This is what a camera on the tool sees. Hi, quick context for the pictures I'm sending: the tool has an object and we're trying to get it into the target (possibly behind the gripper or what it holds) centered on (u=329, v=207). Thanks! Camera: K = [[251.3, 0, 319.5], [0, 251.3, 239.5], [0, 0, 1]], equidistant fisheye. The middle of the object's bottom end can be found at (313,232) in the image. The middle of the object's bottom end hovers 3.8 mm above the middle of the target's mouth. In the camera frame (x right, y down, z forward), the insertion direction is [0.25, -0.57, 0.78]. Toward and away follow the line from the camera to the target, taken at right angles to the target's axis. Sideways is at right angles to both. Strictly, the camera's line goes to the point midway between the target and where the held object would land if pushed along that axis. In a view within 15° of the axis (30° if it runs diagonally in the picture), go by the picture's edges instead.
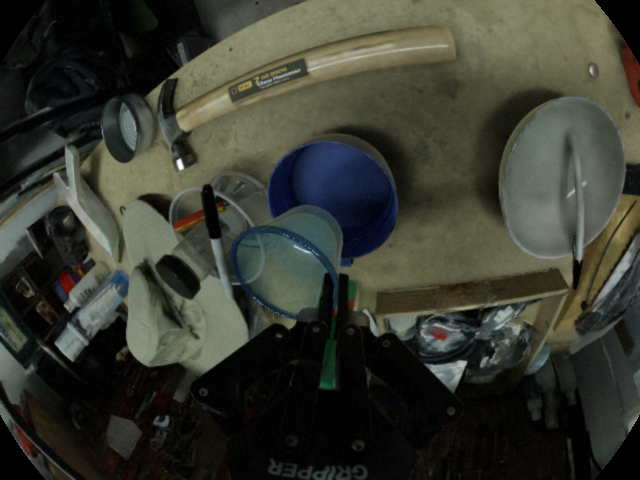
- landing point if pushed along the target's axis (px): (314,229)
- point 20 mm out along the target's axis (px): (323,220)
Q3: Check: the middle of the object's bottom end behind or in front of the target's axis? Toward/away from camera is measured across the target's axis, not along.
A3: behind
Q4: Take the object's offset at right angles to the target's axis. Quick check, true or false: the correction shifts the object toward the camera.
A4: True
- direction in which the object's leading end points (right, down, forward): [0.34, -0.55, 0.77]
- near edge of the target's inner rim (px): (357,150)
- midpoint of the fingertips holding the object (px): (335,282)
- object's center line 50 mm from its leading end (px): (287,270)
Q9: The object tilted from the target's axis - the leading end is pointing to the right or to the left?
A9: right
